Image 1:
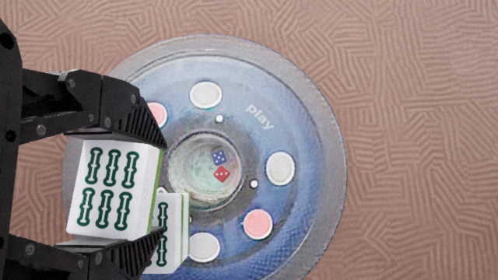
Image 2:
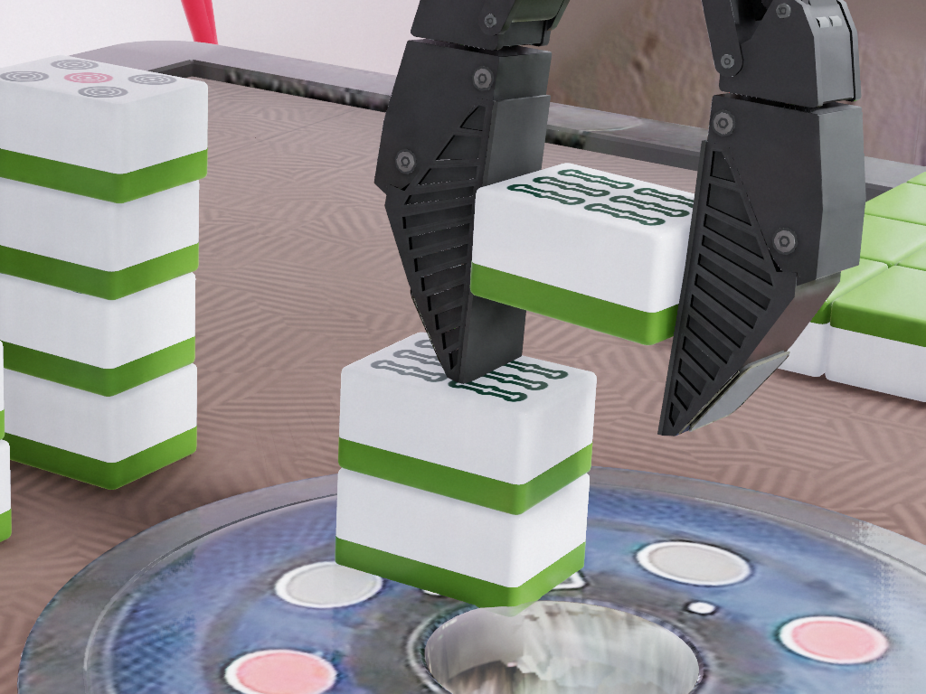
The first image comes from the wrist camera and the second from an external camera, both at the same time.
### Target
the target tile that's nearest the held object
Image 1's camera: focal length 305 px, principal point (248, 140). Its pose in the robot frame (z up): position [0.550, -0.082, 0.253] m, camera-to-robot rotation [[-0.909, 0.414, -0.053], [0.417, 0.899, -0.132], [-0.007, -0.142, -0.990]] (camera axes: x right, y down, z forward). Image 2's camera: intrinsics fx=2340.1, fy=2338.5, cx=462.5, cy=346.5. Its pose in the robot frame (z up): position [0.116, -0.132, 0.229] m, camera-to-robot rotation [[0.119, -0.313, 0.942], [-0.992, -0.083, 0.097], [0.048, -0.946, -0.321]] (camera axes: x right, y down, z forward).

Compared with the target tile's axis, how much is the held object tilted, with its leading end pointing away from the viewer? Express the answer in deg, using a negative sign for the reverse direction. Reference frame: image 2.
1
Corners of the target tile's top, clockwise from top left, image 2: (337, 366), (419, 328), (601, 371), (525, 414)
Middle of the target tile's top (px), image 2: (469, 369)
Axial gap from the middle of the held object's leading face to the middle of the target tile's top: 20.5 mm
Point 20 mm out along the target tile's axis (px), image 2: (474, 286)
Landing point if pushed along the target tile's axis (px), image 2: (595, 389)
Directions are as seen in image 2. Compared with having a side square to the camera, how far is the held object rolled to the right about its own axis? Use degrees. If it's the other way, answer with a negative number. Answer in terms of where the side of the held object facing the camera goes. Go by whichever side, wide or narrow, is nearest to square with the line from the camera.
-33
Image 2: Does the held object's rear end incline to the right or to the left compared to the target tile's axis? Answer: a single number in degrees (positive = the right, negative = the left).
0
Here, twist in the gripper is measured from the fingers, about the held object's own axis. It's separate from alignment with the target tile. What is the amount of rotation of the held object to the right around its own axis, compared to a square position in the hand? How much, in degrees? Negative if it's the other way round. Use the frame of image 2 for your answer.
-7
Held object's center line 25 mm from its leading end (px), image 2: (610, 196)
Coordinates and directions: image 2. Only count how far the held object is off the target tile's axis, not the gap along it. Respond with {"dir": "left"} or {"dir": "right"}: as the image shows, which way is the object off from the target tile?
{"dir": "right"}
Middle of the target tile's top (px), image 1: (147, 234)
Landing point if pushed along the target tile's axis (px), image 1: (140, 187)
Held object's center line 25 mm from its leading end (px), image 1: (108, 187)
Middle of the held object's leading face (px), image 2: (601, 303)
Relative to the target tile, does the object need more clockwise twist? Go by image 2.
No.
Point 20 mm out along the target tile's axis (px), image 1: (135, 239)
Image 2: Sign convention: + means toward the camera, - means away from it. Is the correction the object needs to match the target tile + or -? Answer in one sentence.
The correction is -.
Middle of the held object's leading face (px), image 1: (127, 187)
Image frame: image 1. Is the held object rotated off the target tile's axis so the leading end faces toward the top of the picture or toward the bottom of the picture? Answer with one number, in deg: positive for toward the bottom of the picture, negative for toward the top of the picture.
1
